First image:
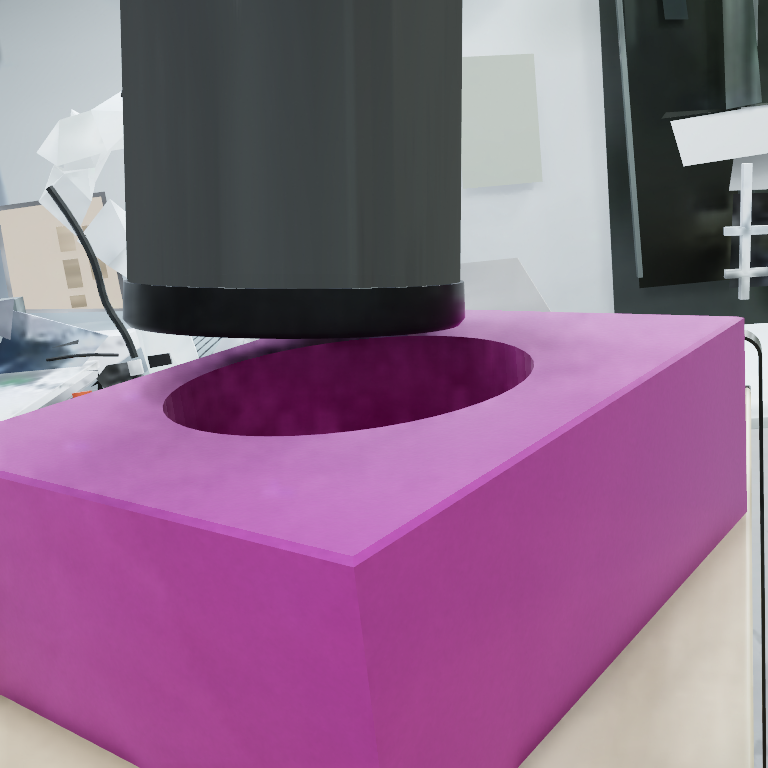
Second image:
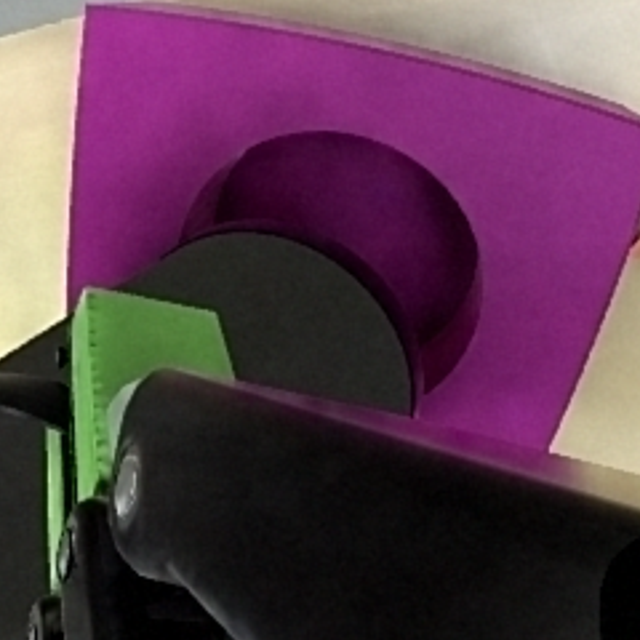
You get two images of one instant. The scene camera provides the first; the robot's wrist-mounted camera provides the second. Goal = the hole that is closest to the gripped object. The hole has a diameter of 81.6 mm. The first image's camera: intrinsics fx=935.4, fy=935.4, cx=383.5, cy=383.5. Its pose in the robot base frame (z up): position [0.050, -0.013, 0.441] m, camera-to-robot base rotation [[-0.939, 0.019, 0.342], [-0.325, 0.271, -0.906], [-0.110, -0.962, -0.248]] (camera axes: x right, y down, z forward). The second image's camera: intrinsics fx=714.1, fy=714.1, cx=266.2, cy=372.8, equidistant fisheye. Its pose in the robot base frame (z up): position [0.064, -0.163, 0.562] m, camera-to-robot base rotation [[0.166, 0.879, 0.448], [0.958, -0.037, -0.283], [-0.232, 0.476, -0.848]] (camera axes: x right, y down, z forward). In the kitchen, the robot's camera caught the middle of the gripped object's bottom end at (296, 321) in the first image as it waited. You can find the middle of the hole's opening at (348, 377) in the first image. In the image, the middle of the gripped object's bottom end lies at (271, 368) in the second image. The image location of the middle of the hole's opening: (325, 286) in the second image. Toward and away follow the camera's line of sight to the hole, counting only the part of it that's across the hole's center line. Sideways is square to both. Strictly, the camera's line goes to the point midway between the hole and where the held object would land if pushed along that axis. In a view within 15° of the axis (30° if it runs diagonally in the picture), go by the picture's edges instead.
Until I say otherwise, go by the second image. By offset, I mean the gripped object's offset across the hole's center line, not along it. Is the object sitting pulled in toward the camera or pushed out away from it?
Pushed out away from the camera, 23.2 mm.
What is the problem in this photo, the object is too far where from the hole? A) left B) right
A
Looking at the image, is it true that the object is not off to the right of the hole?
Yes
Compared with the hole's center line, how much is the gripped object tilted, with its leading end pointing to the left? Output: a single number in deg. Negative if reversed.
-9
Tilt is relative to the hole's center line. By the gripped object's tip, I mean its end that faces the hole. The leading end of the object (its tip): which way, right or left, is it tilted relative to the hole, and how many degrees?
Right, 9°
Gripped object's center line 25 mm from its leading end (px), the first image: (295, 216)
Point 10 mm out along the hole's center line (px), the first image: (343, 333)
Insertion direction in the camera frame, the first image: [0.11, 0.96, 0.25]
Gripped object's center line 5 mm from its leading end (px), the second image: (264, 376)
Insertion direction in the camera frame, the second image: [0.23, -0.48, 0.85]
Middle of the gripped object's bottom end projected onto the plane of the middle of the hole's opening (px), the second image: (280, 351)
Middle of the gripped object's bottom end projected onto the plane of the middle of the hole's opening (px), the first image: (302, 362)
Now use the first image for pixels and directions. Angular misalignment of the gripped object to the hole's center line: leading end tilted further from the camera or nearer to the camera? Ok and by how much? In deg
5 deg nearer
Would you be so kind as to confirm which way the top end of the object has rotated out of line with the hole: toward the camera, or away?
Away
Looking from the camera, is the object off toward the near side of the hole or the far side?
Far side
